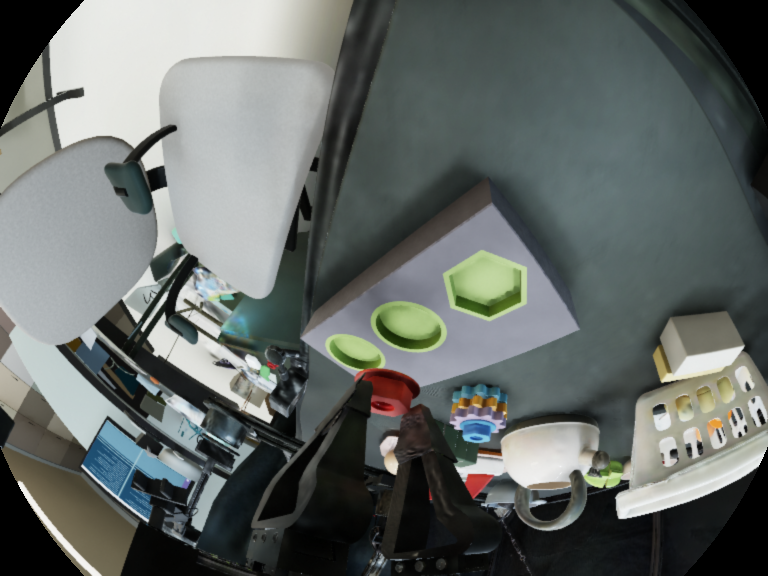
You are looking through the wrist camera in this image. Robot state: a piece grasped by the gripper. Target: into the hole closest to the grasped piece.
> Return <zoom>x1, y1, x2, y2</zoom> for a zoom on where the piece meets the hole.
<zoom>340, 280, 490, 430</zoom>
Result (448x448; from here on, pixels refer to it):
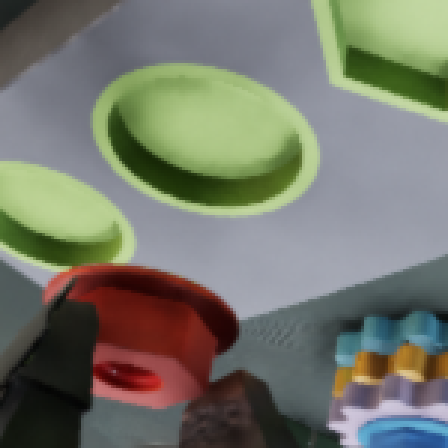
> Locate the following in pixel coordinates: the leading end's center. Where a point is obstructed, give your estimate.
[141, 311]
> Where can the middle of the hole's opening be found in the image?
[203, 147]
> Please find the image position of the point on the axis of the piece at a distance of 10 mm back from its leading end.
[130, 362]
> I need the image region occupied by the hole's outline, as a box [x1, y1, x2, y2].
[107, 76, 302, 207]
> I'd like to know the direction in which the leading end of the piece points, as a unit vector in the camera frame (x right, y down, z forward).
[0.20, -0.68, 0.70]
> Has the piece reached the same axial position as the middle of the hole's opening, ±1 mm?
No
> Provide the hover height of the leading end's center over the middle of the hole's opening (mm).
34
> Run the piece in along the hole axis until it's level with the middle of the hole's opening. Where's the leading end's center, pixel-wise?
[185, 163]
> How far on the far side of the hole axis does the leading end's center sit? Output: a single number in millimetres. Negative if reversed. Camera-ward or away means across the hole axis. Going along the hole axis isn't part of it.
6
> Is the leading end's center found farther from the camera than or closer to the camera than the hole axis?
Farther
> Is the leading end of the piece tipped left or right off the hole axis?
Left
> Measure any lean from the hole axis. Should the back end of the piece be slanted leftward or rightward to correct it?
It should be slanted leftward.
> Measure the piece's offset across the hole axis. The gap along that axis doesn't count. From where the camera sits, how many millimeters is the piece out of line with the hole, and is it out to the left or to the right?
2 mm, to the left
